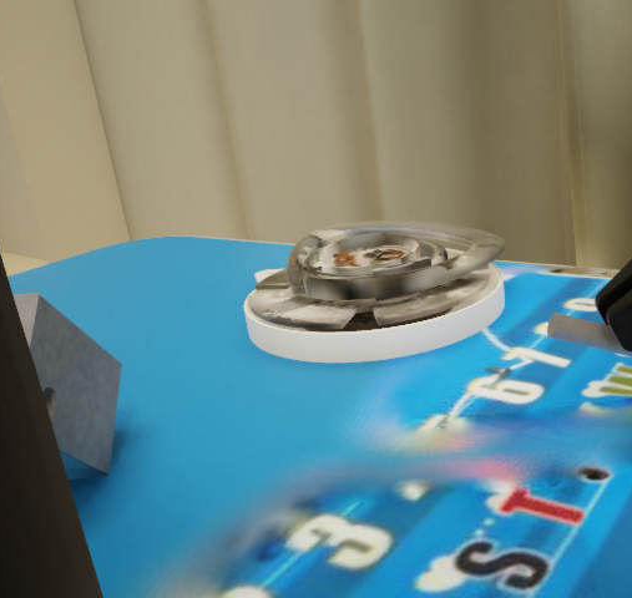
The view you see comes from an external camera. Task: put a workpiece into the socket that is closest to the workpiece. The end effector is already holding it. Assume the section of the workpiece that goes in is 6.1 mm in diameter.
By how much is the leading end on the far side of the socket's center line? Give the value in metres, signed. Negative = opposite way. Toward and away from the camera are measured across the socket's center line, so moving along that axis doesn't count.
-0.0040

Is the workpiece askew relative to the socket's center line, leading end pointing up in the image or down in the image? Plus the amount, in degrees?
up, 18°

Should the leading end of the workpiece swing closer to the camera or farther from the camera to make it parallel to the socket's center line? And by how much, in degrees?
farther, 11°

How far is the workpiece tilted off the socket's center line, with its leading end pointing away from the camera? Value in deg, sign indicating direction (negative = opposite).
-11

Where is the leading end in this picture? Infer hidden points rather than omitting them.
[551, 324]

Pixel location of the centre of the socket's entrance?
[49, 401]

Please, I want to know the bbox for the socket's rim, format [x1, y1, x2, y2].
[41, 386, 57, 416]

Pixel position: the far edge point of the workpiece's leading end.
[547, 324]

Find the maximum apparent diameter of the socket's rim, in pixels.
30 px

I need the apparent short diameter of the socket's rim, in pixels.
16 px

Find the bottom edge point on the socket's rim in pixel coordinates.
[50, 416]

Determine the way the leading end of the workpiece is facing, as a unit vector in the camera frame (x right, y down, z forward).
[-0.96, -0.23, -0.17]

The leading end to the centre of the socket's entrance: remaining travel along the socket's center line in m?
0.1213 m

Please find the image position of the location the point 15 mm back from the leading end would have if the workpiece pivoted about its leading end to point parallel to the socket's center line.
[614, 318]

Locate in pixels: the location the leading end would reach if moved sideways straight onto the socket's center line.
[552, 355]

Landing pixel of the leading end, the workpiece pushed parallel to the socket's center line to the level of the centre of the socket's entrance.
[38, 372]
